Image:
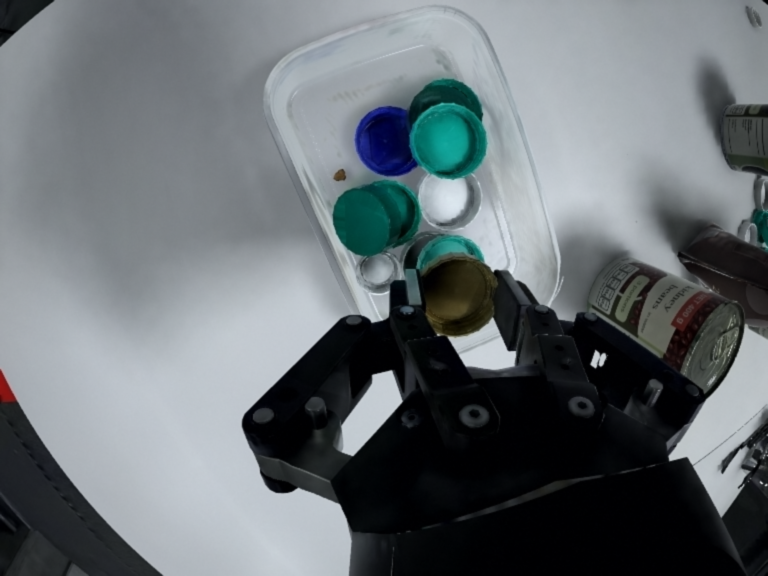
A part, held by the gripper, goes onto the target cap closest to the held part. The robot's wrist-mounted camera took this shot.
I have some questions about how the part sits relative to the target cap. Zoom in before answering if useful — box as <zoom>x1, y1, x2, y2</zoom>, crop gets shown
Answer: <zoom>340, 190, 530, 380</zoom>
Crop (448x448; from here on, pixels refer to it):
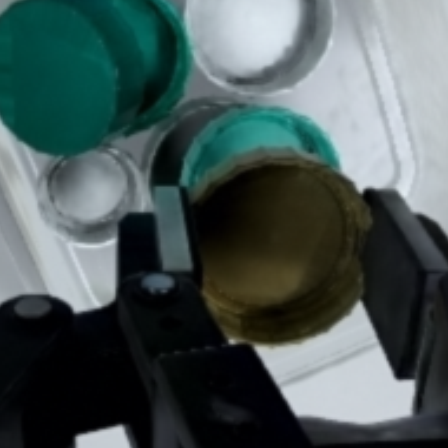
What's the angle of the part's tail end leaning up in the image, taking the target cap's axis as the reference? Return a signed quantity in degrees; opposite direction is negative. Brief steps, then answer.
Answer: Leading end at (269,235)
10 mm back along its center line: (277,254)
If it were straight, that would be at (283,252)
The difference has a component of 2.4 px down in the image
At about 4.83 px/mm, that's 2.4 / 4.83 = 0.5 mm
Its tail end leans asin(0.5 / 10) = 3° that way, so its leading end points up in the image
Answer: -3
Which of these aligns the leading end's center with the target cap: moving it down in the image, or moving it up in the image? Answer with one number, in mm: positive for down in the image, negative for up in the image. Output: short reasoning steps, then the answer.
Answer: Leading end at (269,235), target cap at (267,191)
Gap along the axis ≈ 33.7 mm
Pushed straight on, it lands at (230,190)
Its miss has a component of 1.4 px up in the image
Scale that way ≈ 3.93 px/mm
Offset = 1.4 / 3.93 = 0.4 mm
Answer: 0.4
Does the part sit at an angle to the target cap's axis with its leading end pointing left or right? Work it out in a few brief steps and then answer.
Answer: Leading end at (269,235)
10 mm back along its center line: (277,254)
If it were straight, that would be at (283,252)
The difference has a component of 6.0 px left
At about 4.86 px/mm, that's 6.0 / 4.86 = 1.2 mm
Its tail end leans asin(1.2 / 10) = 7° that way, so its leading end points right
Answer: right
